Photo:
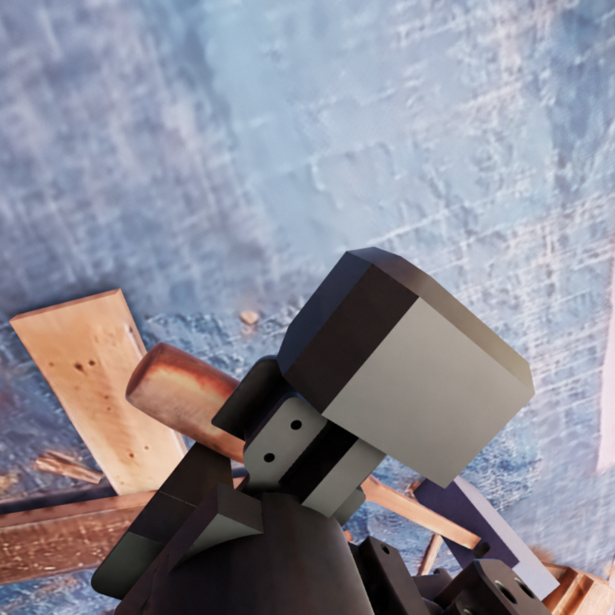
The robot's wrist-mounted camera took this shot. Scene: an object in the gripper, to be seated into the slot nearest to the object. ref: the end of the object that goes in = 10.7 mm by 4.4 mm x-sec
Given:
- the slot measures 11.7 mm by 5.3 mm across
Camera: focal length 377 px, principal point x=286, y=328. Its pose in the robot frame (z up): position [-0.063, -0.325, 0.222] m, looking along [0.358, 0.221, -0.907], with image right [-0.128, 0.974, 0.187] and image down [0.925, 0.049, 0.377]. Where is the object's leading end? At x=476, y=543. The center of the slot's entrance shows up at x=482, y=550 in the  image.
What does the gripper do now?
Twist the object 6° clockwise, as seen from its tail end. Move the object 2.2 mm toward the bottom of the picture and 3.4 mm to the near side. Then slide it straight in.

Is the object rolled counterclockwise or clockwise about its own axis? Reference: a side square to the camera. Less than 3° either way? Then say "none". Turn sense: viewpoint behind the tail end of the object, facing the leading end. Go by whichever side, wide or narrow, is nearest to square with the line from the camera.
clockwise

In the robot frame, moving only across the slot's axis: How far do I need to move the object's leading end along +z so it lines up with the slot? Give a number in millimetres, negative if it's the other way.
4.0

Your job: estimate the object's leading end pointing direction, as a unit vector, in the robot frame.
[0.52, 0.85, 0.01]

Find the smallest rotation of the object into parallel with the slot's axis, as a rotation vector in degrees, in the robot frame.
[0, 0, 0]

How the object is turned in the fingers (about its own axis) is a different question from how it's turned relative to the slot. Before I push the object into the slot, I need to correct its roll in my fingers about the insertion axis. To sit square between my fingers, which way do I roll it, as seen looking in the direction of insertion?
Clockwise

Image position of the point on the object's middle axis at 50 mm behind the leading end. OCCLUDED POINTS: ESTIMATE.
x=430, y=519

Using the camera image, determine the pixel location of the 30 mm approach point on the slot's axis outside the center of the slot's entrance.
x=456, y=536

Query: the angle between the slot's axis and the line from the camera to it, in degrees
32°

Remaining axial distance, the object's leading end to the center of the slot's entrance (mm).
2.7 mm

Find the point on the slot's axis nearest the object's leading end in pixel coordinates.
x=479, y=549

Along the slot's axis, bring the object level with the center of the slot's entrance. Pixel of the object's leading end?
x=478, y=545

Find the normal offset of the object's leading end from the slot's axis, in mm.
4.0 mm
